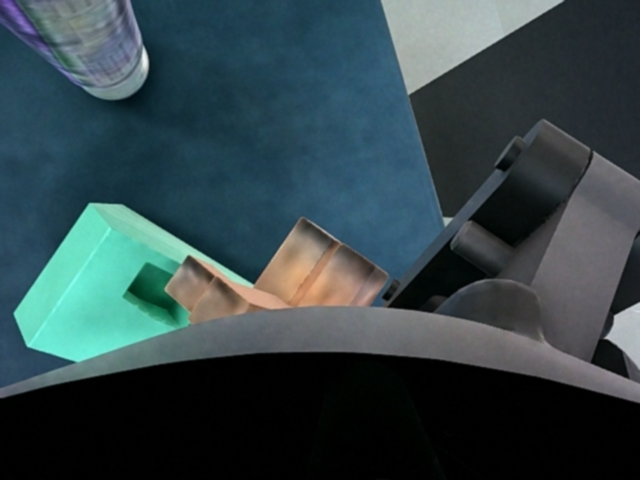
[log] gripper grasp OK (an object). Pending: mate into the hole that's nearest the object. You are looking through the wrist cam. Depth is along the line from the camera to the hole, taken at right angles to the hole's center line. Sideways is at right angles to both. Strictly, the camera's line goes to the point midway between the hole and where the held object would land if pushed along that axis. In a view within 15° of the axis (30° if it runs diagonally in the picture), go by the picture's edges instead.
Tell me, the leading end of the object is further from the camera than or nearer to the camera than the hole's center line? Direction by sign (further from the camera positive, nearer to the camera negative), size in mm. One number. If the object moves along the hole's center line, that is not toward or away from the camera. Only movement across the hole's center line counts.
-2.2

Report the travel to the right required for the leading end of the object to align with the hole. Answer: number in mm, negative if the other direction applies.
-11.0

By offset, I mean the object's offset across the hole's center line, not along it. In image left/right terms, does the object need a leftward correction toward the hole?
Yes

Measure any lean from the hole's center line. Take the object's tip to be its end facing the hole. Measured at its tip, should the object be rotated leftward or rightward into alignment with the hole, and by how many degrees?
Rightward, 5°

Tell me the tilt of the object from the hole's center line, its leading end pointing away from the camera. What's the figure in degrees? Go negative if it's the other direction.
-16

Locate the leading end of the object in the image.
[198, 284]

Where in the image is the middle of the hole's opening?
[165, 298]

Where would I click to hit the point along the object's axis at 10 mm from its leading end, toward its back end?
[217, 300]

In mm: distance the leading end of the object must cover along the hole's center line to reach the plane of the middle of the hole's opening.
9.1 mm

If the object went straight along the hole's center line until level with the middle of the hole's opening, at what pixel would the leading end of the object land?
[187, 272]
